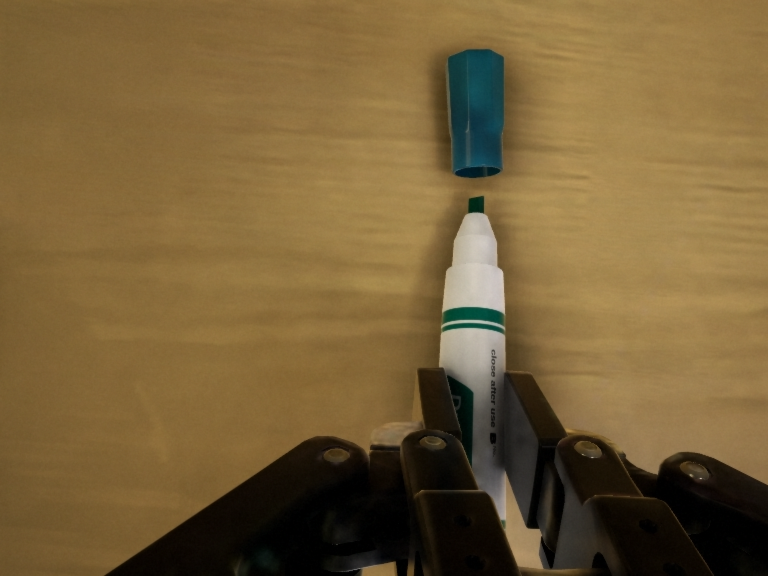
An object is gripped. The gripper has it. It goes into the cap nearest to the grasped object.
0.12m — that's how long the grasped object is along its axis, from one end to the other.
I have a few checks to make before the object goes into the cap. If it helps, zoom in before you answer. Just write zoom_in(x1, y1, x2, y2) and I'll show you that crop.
zoom_in(410, 140, 580, 310)
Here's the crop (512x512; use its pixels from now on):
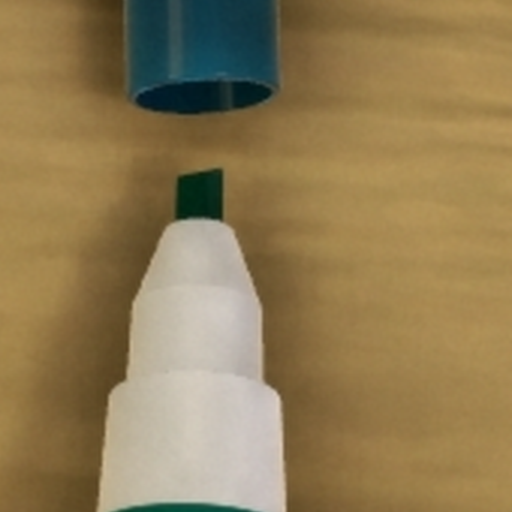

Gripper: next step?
Tilt the object's back end 3° right and 14° away from the camera, pivoting on its leading end. Shift the object 2.7 mm towards the camera. Then push it straight in.
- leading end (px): (204, 163)
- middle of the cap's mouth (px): (203, 96)
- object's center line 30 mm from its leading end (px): (196, 459)
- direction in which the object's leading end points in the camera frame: [0.07, -0.95, 0.31]
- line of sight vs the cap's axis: 76°
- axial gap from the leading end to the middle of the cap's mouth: 5.9 mm
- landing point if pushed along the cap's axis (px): (202, 103)
